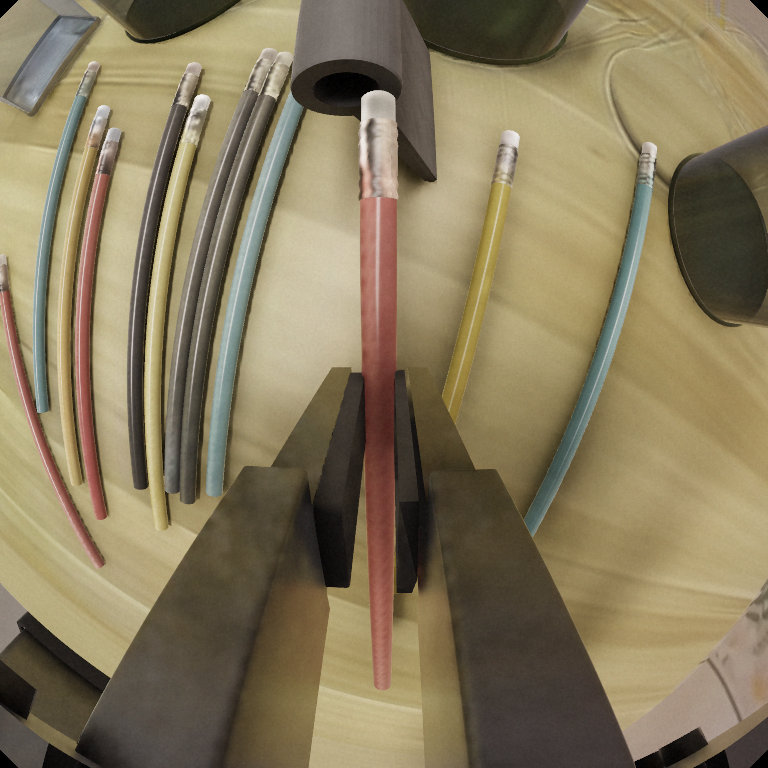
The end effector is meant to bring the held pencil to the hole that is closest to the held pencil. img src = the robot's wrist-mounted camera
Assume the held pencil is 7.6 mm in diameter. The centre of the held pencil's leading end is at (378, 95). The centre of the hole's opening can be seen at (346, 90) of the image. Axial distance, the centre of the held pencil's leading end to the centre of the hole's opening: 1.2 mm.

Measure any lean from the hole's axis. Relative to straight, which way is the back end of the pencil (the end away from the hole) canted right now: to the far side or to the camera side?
Far side
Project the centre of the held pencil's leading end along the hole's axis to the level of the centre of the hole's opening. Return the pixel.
(378, 91)
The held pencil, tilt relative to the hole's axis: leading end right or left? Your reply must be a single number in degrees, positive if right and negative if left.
0
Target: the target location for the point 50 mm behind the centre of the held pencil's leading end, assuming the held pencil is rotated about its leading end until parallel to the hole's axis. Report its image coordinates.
(380, 343)
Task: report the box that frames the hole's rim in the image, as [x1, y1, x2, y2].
[312, 72, 380, 106]
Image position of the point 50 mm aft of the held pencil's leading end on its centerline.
(378, 339)
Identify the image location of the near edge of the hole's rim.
(345, 72)
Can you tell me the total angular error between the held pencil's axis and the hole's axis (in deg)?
6°
